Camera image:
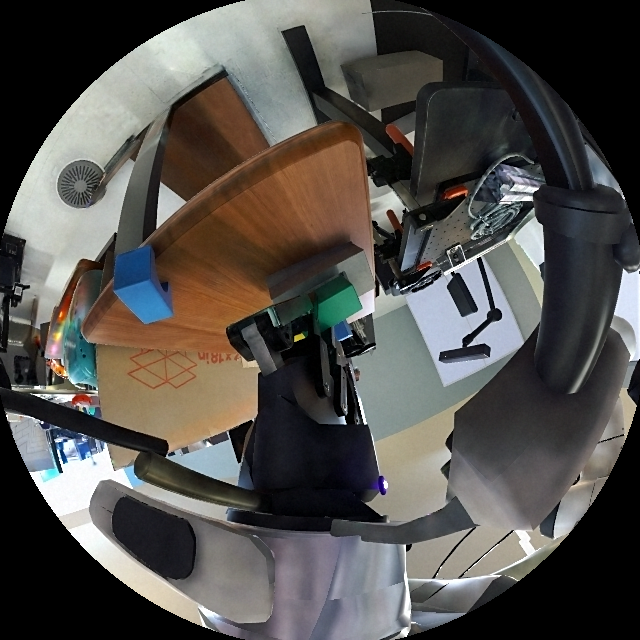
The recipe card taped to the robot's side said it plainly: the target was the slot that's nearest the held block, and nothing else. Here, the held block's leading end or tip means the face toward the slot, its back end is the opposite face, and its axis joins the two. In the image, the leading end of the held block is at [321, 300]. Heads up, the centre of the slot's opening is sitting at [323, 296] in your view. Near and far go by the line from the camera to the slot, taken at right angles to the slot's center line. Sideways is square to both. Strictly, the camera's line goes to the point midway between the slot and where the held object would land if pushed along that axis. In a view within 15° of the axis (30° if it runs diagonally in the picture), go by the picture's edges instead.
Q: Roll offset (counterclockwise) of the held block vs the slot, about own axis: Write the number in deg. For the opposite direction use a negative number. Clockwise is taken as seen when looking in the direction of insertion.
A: 2
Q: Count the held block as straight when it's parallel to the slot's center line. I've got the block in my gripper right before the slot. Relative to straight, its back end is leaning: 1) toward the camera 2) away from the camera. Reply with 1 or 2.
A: 1
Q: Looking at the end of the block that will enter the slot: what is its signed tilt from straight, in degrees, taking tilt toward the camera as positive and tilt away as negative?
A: -4°
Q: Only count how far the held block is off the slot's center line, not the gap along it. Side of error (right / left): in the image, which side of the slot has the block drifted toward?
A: Left
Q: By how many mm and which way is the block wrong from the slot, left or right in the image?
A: 3.9 mm left
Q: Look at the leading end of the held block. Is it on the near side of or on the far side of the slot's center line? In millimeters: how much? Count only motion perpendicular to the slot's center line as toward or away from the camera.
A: 0.2 mm to the far side
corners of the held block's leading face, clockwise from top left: [288, 305], [341, 274], [352, 296], [301, 326]
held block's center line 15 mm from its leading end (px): [325, 307]
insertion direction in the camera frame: [-0.29, -0.52, 0.81]
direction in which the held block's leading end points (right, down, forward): [-0.26, -0.47, 0.85]
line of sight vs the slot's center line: 32°
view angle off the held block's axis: 28°
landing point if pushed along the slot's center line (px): [320, 299]
